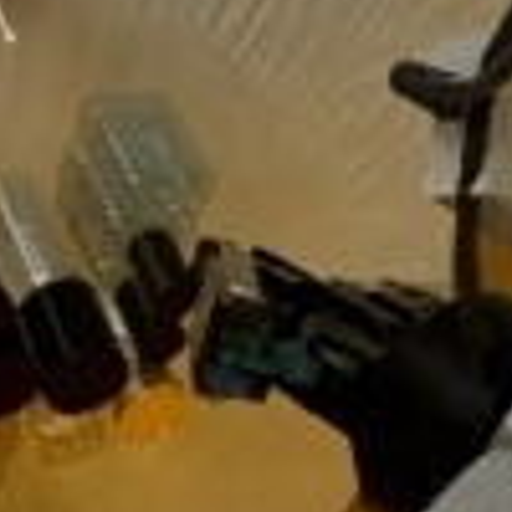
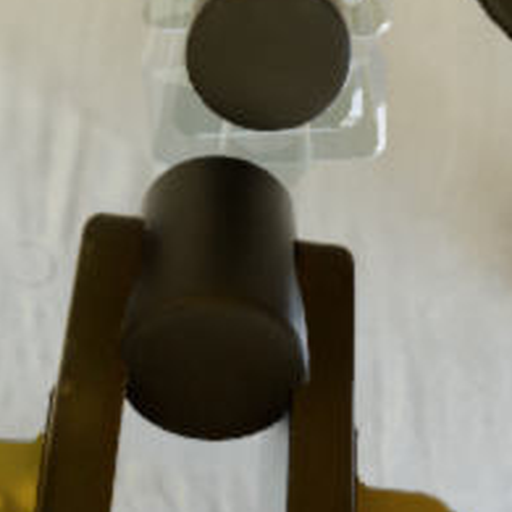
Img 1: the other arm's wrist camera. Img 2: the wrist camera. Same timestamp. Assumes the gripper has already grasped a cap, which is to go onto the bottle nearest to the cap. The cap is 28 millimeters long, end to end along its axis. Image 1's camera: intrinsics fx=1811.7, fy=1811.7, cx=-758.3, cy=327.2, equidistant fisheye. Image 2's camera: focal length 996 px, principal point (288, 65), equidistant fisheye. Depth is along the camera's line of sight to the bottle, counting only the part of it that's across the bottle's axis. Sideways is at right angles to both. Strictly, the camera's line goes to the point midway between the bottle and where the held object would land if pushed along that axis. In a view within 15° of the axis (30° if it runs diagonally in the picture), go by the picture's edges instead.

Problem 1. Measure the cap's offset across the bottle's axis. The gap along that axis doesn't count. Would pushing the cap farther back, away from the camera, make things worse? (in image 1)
Yes
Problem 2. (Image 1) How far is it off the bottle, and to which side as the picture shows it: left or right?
3.7 mm to the right
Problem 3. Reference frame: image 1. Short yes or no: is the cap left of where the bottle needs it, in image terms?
No
